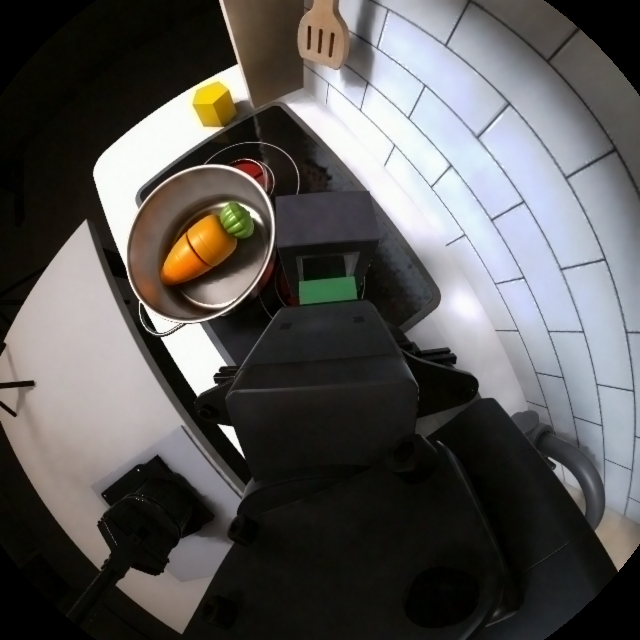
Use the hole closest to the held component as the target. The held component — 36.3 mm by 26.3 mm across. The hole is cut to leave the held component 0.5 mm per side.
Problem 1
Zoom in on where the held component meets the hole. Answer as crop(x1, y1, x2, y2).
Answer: crop(250, 230, 350, 330)
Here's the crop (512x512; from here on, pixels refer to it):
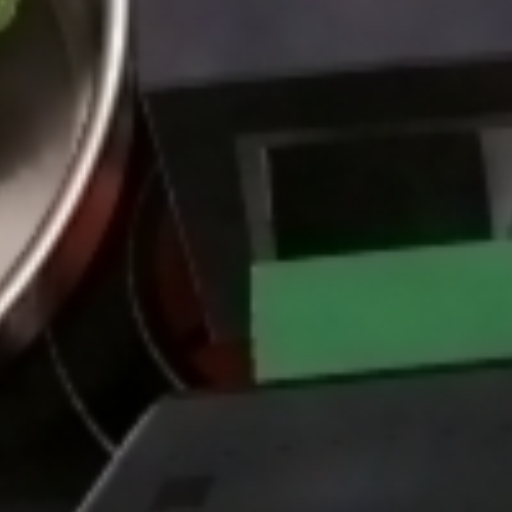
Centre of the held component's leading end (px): [404, 339]
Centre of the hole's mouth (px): [393, 213]
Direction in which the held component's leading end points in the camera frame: [-0.06, -0.92, 0.38]
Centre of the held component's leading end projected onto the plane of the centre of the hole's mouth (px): [388, 197]
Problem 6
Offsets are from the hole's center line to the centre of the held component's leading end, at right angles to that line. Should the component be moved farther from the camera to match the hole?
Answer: Yes
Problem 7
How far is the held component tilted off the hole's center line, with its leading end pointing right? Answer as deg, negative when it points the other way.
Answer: 1
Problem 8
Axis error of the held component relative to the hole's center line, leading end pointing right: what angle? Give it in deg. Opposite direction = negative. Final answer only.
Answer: 1
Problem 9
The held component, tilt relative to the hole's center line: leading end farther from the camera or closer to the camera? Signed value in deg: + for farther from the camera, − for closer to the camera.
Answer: 9
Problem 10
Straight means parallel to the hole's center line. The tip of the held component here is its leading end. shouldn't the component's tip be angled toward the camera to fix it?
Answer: yes
